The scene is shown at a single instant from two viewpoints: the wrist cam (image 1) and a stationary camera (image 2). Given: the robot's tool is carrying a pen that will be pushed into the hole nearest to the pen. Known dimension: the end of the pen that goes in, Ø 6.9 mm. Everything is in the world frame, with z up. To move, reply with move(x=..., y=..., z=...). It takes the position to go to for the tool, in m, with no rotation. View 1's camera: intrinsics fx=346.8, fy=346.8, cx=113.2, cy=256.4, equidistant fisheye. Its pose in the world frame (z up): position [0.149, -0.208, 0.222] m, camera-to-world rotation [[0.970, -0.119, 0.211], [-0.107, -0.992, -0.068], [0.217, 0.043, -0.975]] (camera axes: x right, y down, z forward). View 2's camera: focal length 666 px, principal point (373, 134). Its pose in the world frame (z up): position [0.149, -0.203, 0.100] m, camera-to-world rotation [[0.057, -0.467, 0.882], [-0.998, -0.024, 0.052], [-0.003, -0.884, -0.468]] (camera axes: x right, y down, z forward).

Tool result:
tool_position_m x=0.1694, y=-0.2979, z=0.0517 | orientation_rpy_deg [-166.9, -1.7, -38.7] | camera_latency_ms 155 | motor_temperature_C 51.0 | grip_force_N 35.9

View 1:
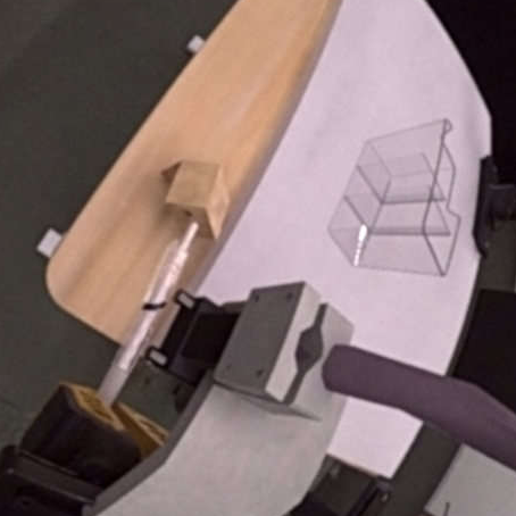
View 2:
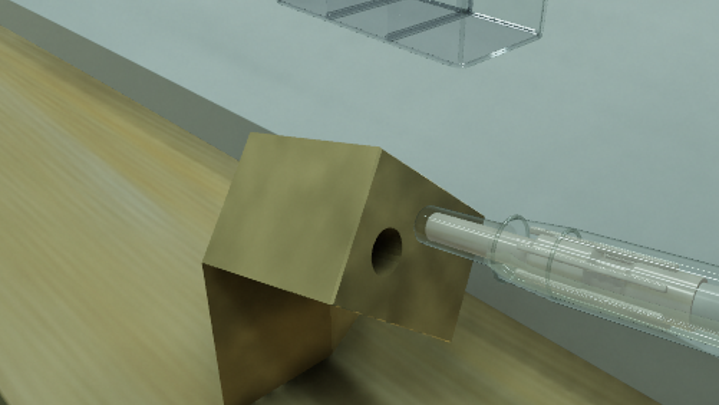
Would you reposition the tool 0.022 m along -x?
move(x=0.1474, y=-0.2979, z=0.0517)
